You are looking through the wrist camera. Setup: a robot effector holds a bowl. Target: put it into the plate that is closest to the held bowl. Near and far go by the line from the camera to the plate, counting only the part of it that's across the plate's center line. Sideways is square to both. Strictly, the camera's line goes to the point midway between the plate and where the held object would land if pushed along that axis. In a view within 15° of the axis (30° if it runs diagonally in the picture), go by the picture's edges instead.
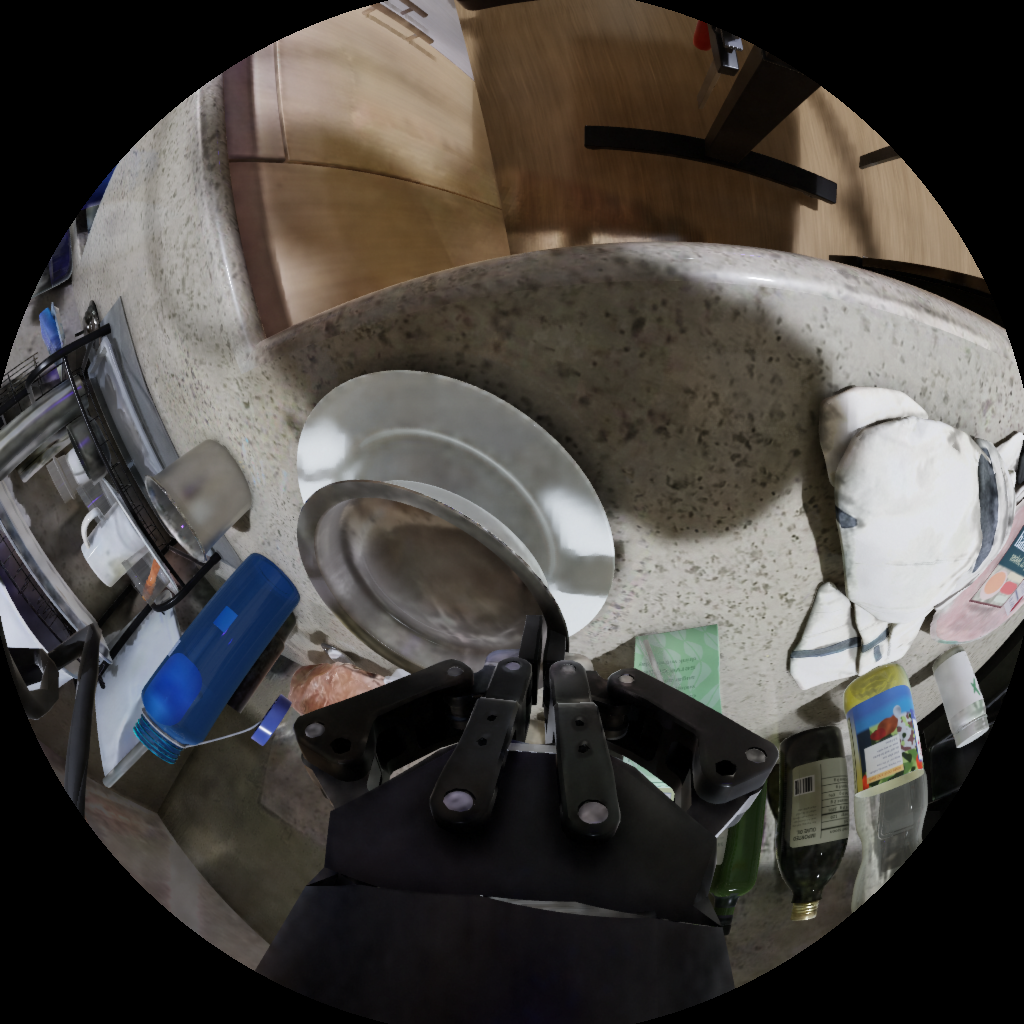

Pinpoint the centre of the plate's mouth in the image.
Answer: (426, 543)
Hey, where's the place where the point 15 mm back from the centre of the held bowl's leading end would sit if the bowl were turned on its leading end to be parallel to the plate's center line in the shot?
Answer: (424, 602)
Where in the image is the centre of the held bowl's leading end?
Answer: (437, 580)
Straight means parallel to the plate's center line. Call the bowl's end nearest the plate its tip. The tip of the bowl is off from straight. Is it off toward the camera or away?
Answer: away
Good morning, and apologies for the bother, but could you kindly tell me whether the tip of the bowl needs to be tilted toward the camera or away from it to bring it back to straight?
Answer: Toward
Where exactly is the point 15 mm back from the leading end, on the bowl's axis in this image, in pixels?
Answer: (424, 601)
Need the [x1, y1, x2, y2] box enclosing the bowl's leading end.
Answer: [343, 479, 549, 650]
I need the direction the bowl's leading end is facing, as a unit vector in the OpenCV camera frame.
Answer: [0.28, -0.55, 0.78]
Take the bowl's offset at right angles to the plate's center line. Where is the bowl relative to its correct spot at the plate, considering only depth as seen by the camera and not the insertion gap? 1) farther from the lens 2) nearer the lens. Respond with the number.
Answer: 2
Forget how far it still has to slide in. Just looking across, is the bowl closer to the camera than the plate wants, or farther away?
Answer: closer
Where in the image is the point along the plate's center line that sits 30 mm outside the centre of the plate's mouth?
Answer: (403, 578)
